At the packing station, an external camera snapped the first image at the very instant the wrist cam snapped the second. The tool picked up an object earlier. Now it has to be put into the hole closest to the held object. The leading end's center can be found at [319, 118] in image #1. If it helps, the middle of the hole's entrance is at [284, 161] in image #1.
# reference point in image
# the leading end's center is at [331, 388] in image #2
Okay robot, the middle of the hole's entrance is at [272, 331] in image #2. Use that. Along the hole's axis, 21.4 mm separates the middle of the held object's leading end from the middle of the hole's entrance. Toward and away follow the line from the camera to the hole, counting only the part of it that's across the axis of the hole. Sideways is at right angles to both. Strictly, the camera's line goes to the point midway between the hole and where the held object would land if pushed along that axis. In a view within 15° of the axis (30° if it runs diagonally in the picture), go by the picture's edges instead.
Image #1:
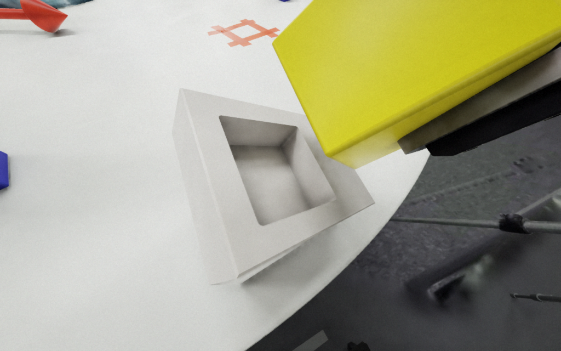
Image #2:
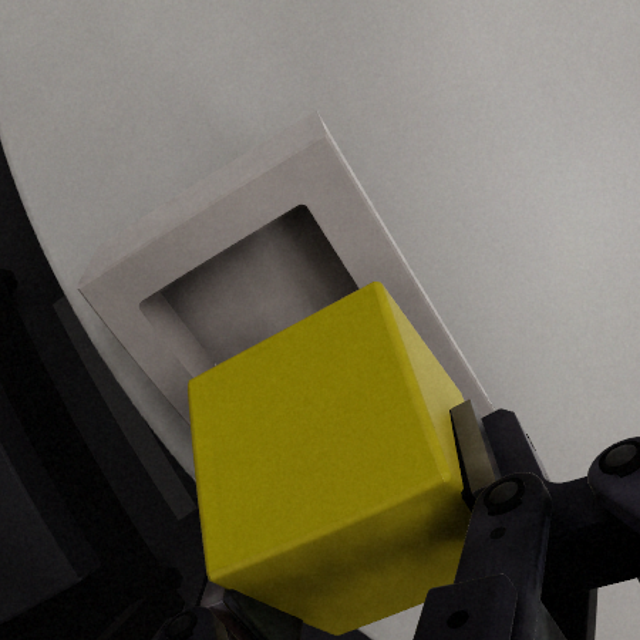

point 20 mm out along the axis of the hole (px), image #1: [311, 134]
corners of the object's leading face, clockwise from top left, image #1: [269, 41], [316, 99], [353, 170], [325, 158]
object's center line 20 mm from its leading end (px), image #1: [363, 89]
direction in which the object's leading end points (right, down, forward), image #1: [-0.78, 0.44, 0.46]
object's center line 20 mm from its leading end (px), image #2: [351, 456]
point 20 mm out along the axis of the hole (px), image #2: [275, 371]
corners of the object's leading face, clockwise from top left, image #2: [183, 380], [377, 276], [461, 391], [297, 472]
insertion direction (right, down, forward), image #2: [-0.23, -0.32, 0.92]
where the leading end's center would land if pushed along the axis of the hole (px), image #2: [322, 345]
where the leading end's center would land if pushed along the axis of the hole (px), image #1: [291, 146]

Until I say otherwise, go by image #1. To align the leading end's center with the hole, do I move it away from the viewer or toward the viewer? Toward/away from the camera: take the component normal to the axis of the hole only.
toward

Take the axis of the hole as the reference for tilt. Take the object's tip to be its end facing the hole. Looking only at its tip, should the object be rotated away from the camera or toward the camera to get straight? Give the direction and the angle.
Away from the camera, 13.9°

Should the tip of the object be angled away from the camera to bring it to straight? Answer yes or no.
yes

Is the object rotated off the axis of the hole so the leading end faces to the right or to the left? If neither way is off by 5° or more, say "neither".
left

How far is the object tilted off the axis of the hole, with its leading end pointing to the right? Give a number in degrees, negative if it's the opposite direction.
-12.7
